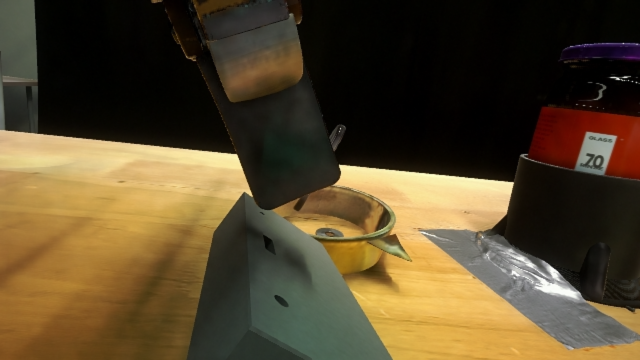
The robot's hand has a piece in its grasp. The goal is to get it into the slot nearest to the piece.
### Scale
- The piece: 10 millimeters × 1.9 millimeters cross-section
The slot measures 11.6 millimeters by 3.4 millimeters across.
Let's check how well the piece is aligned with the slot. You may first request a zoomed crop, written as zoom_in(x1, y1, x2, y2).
zoom_in(220, 110, 430, 320)
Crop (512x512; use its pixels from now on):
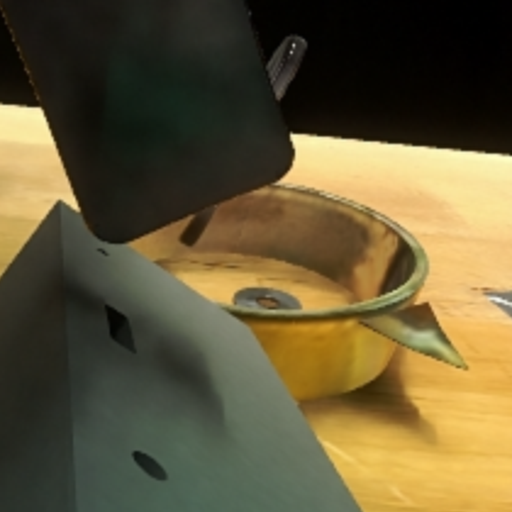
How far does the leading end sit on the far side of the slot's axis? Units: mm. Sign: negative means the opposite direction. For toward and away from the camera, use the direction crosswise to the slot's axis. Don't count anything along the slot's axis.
-0.2
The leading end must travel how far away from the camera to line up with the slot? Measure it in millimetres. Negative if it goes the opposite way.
0.2
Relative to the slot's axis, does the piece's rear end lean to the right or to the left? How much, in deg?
7 degrees left
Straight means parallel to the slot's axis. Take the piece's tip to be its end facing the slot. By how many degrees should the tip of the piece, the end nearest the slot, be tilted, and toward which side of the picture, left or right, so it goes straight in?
7° to the left
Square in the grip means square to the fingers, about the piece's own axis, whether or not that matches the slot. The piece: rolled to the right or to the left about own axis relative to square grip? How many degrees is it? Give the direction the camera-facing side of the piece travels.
10 degrees left
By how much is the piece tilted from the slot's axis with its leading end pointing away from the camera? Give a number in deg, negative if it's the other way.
3
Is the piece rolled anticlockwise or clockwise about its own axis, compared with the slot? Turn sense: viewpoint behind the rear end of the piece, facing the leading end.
clockwise
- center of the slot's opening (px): (119,327)
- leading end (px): (182,241)
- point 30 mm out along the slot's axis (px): (280,112)
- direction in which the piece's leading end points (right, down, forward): [-0.49, 0.87, 0.07]
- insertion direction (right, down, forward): [-0.60, 0.80, 0.02]
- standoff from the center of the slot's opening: 12.0 mm
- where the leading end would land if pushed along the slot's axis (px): (118,326)
